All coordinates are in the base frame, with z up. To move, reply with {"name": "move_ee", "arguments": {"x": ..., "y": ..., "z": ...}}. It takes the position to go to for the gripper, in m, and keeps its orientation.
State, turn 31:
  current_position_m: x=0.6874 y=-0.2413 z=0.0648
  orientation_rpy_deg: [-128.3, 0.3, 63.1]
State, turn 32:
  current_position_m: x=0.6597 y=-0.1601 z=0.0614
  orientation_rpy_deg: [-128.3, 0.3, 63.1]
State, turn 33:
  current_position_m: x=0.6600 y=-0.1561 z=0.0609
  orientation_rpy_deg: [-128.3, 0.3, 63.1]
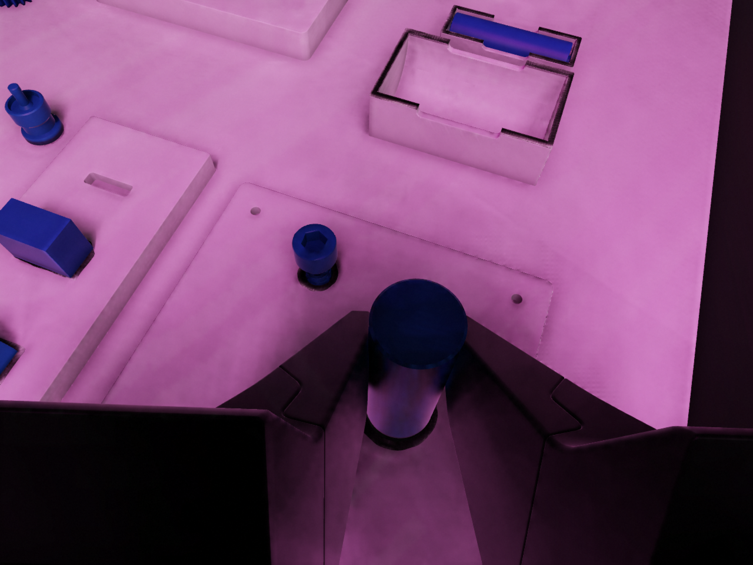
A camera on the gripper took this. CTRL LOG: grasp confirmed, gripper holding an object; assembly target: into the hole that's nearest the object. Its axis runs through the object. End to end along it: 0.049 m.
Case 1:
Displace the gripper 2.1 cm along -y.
{"name": "move_ee", "arguments": {"x": 0.6600, "y": -0.1771, "z": 0.0609}}
